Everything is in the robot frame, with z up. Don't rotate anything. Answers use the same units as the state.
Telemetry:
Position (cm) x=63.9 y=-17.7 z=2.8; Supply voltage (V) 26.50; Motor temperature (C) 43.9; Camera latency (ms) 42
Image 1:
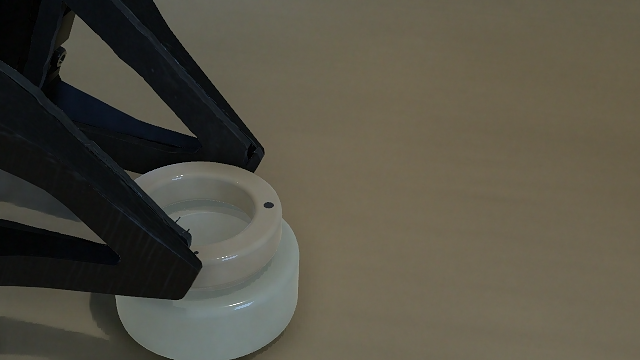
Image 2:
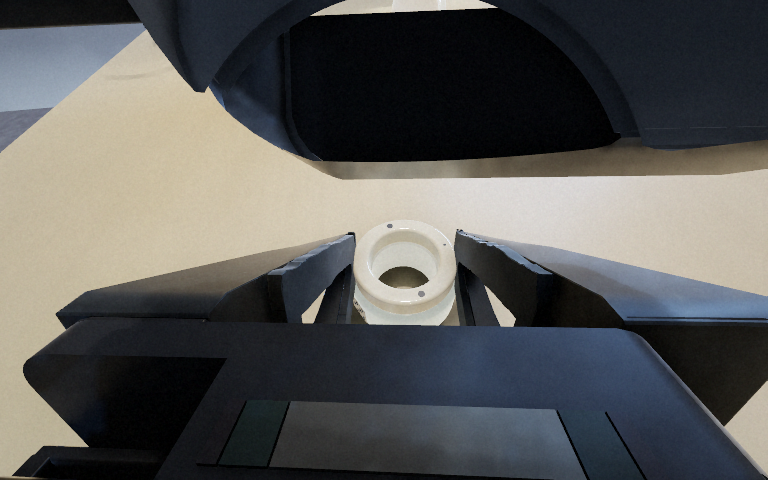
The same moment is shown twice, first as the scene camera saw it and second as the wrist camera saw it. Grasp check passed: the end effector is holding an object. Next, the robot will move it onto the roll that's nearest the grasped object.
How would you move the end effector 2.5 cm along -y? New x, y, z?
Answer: x=63.9 y=-20.2 z=2.8

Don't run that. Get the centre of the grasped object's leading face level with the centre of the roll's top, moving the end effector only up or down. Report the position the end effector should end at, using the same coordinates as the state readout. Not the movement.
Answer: x=63.9 y=-17.7 z=2.5
